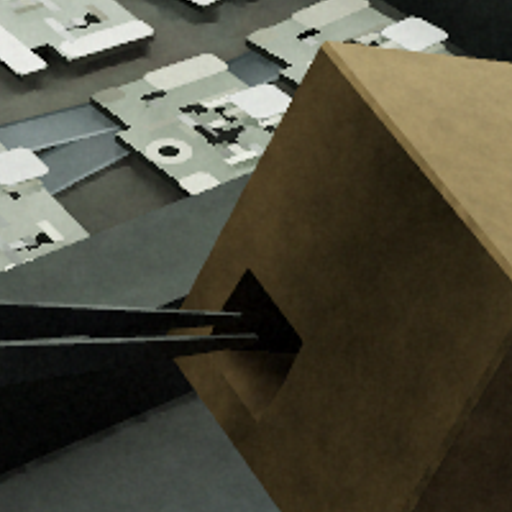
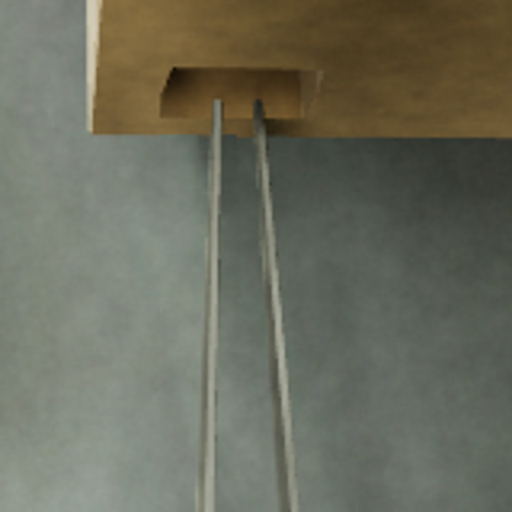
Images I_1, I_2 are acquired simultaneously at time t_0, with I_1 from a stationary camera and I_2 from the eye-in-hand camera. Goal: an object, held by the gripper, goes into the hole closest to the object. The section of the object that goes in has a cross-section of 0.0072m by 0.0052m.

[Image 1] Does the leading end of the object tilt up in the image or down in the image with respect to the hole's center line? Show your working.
Leading end at [248, 329]
20 mm back along its center line: [62, 338]
If it were straight, that would be at [71, 318]
The difference has a component of 21.1 px down in the image
At about 11.25 px/mm, that's 21.1 / 11.25 = 1.9 mm
Its tail end leans asin(1.9 / 20) = 5° that way, so its leading end points up in the image
Answer: up
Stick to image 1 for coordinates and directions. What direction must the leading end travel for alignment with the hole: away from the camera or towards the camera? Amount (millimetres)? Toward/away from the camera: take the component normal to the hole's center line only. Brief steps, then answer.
Image 1: leading end at [248, 329], hole at [252, 344]
Image 2: leading end at [237, 101], hole at [239, 94]
Let g be the gap along the axis, d the offset away from image 1's camera, and s the offset downward in image 1
s ≈ -1.4 mm
In image 1 it looks 0.5 mm out along the axis: 0.78 g + 0.62 d = 0.5
In image 2 it looks -0.2 mm across the axis (right is positive): -0.87 d + 0.49 s = -0.2
Solving: g = 1.1 mm, d = -0.6 mm
Answer: 0.6 mm away
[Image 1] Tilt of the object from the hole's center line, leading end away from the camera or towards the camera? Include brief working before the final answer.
If it were straight, the object would be seen about 52° from end-on
It's seen about 56° from end-on
Its tail end leans 56 - 52 = 4° away from the camera, so its leading end points towards the camera
Answer: towards
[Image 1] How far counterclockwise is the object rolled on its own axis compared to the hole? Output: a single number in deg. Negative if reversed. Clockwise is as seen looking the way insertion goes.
-1
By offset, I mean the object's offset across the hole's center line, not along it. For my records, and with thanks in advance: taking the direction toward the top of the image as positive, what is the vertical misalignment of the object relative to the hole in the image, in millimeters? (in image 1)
+1.4 mm
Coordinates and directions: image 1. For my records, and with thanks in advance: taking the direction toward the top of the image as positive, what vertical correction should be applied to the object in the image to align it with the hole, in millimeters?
-1.4 mm
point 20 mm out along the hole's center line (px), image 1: [77, 334]
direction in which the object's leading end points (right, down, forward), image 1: [0.86, -0.05, 0.51]
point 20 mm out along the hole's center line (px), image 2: [249, 356]
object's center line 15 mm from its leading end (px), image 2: [241, 303]
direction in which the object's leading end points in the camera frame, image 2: [-0.01, -0.99, 0.15]
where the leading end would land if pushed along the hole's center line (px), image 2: [237, 86]
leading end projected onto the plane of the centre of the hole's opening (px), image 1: [257, 329]
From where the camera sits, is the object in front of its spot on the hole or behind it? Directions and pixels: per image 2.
in front
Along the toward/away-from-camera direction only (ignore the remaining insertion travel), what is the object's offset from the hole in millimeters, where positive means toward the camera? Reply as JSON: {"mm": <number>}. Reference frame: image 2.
{"mm": 1.5}
